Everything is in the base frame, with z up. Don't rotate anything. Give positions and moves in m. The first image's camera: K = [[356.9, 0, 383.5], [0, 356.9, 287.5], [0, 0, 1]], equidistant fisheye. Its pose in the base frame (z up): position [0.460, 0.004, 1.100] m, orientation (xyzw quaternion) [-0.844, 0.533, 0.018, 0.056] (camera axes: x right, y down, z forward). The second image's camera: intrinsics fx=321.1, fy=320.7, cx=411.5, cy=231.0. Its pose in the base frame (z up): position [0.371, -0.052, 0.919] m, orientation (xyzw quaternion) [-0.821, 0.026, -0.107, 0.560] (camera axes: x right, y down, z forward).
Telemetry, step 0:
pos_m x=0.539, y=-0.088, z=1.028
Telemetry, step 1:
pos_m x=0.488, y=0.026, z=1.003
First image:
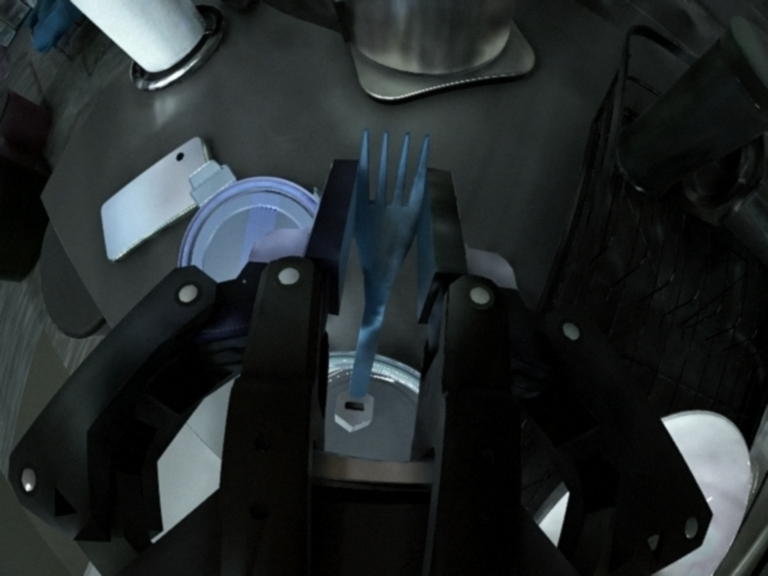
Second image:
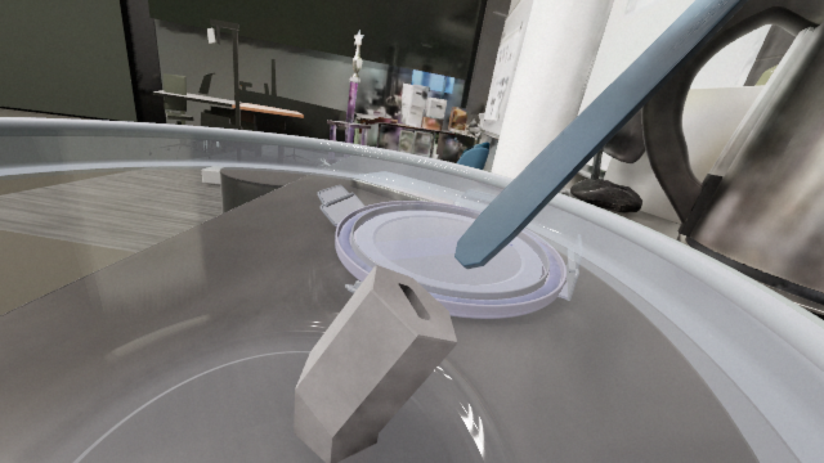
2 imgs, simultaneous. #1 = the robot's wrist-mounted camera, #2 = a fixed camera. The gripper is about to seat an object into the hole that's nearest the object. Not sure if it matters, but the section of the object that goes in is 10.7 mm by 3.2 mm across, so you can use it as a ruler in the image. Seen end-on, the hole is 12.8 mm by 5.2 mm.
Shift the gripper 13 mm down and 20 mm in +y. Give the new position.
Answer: x=0.488, y=0.046, z=0.990
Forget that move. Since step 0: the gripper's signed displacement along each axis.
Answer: x=-0.051, y=0.114, z=-0.025
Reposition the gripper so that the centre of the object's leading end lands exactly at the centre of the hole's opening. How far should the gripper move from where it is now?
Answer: x=-0.010, y=-0.001, z=-0.011
